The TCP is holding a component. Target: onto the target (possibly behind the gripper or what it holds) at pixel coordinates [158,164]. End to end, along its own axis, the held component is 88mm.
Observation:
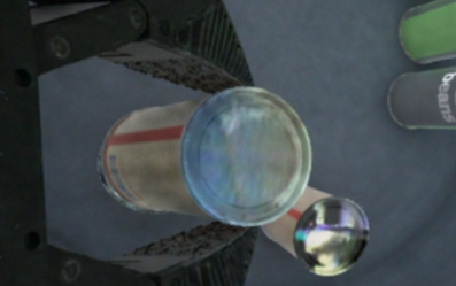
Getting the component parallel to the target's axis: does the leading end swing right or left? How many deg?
16° right
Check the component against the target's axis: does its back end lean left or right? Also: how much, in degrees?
16° right
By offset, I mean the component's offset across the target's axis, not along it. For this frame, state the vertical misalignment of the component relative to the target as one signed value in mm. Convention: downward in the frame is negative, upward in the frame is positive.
+3.3 mm
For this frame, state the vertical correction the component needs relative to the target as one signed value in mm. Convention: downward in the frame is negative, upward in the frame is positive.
-3.3 mm
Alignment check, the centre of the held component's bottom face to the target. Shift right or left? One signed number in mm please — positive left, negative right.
0.7
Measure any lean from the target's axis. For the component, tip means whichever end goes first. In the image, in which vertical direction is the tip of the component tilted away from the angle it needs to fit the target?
Down
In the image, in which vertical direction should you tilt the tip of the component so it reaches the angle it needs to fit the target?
Up
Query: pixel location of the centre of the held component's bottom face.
(161, 159)
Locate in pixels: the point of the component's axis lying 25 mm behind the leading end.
(182, 158)
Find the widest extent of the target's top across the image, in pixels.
115
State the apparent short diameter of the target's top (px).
99
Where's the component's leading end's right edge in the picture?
(212, 157)
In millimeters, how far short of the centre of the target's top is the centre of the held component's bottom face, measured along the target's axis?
Unclear from nearly end-on: about 0 to 24 mm. A side view would settle it.
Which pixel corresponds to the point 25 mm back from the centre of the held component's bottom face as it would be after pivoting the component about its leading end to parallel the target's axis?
(165, 163)
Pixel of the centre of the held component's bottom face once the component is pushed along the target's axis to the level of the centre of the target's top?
(159, 157)
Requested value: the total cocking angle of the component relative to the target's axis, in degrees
17
